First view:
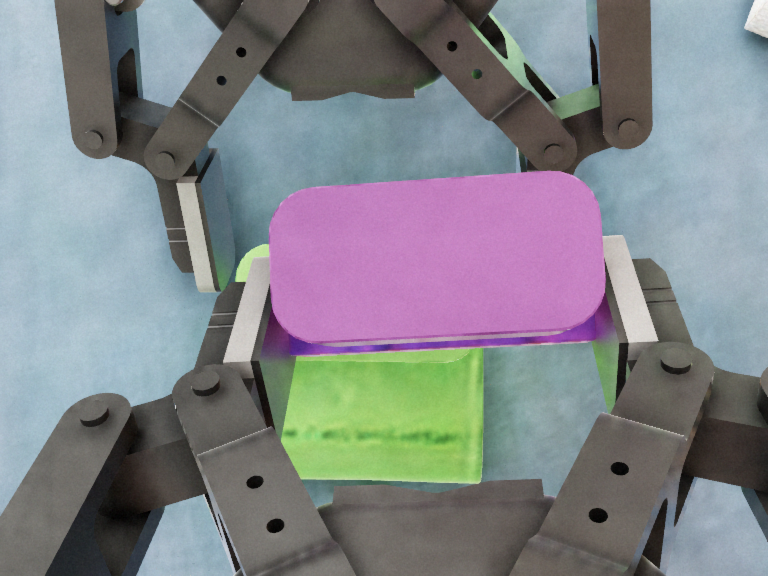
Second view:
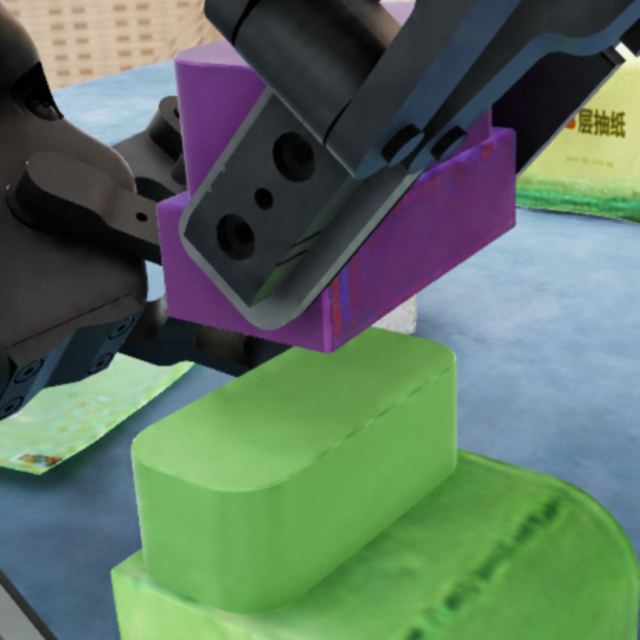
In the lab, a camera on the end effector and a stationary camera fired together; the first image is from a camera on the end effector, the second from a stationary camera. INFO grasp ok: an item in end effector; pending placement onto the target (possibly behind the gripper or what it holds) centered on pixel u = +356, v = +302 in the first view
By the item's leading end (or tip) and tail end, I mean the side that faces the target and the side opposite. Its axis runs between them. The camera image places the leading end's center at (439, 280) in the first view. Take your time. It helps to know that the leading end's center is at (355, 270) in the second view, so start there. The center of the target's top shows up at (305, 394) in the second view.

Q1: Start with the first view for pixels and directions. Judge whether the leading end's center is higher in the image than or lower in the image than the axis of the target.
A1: higher
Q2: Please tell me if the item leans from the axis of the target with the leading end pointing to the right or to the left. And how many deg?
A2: right, 1°
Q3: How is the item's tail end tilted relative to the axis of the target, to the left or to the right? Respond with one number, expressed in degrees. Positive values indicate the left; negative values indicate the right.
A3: +1
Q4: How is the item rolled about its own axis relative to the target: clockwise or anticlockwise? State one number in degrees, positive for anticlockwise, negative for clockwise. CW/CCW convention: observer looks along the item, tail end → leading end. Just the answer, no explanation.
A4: +4
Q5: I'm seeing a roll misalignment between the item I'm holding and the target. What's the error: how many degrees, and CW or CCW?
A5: 4° CCW
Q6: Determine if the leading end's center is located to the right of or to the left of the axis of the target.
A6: right
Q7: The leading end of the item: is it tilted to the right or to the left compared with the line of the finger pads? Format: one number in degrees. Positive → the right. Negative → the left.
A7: 0
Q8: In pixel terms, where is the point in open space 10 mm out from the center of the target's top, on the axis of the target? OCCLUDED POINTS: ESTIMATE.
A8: (352, 299)
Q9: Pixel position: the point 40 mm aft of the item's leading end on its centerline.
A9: (432, 259)
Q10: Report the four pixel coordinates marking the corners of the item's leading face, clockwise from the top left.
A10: (298, 220), (577, 202), (586, 342), (303, 357)
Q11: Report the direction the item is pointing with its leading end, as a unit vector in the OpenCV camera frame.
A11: [0.09, 0.09, 0.99]
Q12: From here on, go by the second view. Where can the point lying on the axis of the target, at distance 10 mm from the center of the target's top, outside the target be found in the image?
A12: (302, 338)
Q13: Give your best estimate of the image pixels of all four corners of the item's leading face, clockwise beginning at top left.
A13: (164, 319), (373, 208), (516, 230), (330, 357)
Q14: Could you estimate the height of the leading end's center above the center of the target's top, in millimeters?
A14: 14.4 mm
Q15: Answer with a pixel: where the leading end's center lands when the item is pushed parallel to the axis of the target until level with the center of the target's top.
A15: (358, 346)
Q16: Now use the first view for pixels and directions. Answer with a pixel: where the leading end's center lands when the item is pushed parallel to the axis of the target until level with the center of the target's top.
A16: (440, 285)
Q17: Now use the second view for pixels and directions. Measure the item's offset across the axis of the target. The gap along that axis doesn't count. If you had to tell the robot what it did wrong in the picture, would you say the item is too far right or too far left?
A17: I'd say it's too far right.
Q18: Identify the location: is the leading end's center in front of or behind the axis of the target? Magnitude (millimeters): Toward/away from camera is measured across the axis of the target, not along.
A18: behind, 18.8 mm
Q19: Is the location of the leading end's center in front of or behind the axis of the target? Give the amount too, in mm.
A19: behind, 18.8 mm
